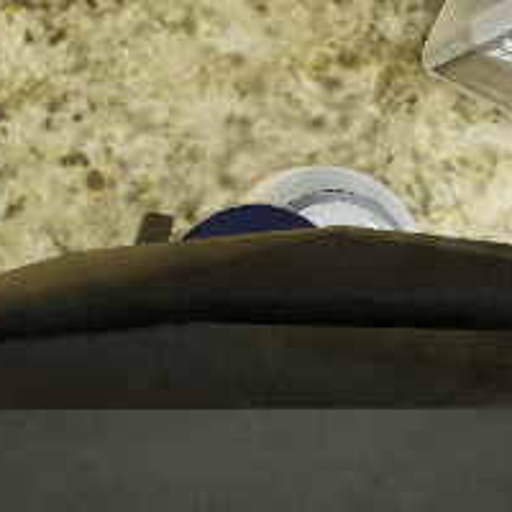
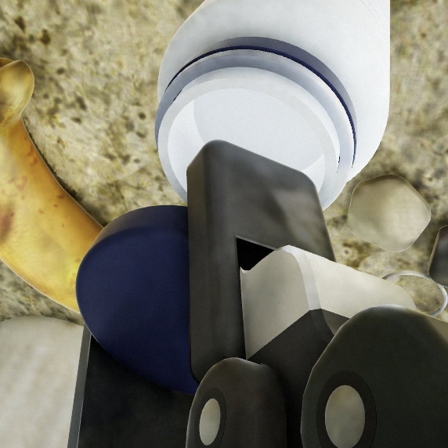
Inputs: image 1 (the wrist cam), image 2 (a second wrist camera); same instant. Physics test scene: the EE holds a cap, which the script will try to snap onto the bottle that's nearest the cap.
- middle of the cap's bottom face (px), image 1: (253, 301)
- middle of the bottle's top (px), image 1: (337, 280)
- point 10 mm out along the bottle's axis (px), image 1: (343, 286)
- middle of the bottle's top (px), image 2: (243, 160)
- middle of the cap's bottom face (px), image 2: (191, 293)
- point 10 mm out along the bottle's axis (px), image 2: (229, 193)
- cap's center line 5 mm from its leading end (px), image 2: (183, 315)
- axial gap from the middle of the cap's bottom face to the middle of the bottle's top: 16.4 mm
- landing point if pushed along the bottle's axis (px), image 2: (216, 232)
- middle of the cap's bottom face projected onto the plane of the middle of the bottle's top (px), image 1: (251, 290)
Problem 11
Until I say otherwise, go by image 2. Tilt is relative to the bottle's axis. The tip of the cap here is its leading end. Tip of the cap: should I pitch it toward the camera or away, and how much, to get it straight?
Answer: Toward, 2°
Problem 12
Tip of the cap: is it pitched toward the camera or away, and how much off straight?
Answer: Away, 2°
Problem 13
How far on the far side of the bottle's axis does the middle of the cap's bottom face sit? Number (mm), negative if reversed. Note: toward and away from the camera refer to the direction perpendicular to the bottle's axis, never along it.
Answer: 18.9
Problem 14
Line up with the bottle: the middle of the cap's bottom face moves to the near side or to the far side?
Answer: near side
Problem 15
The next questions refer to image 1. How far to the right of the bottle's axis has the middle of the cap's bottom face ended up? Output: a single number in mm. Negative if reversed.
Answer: -18.8
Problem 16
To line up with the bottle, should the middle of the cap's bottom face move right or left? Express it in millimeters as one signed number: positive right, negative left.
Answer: 18.8
